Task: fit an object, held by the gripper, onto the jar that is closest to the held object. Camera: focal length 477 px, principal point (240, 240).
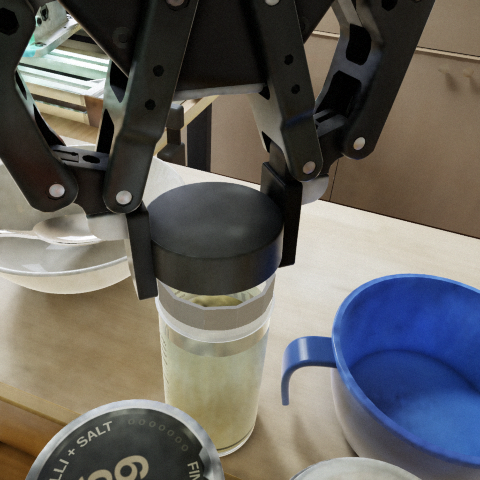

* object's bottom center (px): (213, 249)
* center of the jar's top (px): (216, 266)
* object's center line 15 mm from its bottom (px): (213, 216)
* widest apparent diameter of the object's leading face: 137 px
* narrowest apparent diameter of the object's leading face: 83 px
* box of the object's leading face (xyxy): [144, 213, 281, 296]
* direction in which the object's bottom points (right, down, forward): [-0.02, 0.82, 0.58]
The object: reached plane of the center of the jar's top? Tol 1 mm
no
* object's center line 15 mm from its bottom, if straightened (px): (214, 217)
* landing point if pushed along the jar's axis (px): (213, 263)
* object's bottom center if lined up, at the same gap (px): (216, 252)
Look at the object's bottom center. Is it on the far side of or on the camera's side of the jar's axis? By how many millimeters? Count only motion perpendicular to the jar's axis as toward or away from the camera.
far side, 1.5 mm
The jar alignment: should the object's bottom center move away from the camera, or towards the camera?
towards
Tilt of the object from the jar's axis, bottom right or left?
right
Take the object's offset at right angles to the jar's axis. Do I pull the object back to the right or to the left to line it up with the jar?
right
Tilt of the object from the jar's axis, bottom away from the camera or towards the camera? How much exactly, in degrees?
towards, 4 degrees
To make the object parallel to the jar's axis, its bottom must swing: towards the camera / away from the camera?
away
